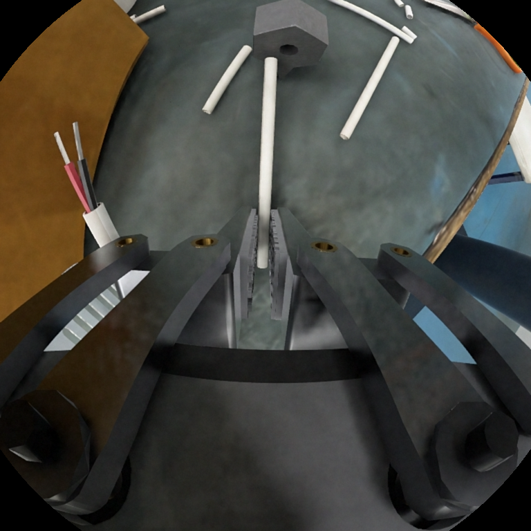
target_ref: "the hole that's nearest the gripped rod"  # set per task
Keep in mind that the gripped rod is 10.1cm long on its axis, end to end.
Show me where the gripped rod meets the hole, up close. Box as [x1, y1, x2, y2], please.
[210, 10, 310, 110]
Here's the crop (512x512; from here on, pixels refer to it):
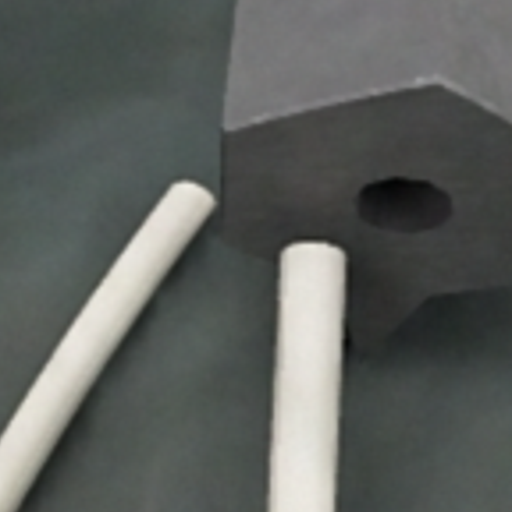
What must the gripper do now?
Tilt the gripped rod's tail end 12° closer to the camera, pivoting on its leading end. Move the gripped rod 7.3 mm right and 3.2 mm closer to the camera. Then slide it straight in.
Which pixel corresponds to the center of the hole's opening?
(403, 206)
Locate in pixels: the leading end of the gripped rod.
(313, 255)
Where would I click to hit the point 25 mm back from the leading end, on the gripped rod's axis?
(301, 507)
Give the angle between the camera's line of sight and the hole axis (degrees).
50°
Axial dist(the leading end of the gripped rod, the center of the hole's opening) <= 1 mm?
no
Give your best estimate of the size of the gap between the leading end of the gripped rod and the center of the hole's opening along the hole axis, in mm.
4.1 mm
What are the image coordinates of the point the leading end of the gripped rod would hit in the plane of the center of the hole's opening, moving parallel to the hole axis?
(315, 222)
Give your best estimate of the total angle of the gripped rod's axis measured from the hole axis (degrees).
12°
